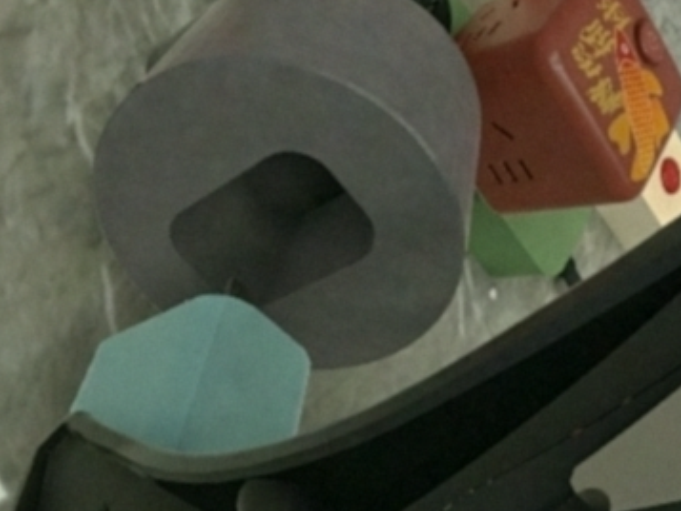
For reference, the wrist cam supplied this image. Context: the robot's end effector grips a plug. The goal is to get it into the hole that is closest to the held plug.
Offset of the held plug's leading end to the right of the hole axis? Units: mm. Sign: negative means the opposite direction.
-3.2

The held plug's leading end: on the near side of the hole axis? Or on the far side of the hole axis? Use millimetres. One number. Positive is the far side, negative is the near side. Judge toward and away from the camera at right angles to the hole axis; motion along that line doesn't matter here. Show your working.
Leading end at (220, 294), hole at (267, 236)
Gap along the axis ≈ 12.8 mm
Pushed straight in, it lands at (240, 255)
Its miss has a component of 28.9 px to the far side
Scale that way ≈ 3.47 px/mm
Offset = 28.9 / 3.47 = 8.3 mm
Answer: 8.3

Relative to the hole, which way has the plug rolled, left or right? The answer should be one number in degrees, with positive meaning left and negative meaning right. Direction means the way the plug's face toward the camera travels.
-1

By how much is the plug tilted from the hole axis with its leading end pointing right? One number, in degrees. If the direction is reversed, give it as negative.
-7

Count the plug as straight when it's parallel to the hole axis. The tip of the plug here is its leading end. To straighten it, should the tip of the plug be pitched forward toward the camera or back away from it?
The tip should be pitched back away from the camera.

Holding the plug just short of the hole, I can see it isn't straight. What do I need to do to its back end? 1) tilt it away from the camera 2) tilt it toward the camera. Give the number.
2

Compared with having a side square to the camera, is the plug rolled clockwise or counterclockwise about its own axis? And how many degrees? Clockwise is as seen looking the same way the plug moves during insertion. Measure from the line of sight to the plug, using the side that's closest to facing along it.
Clockwise, 33 degrees

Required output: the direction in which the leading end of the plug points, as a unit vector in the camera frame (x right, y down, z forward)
[0.24, -0.64, 0.73]
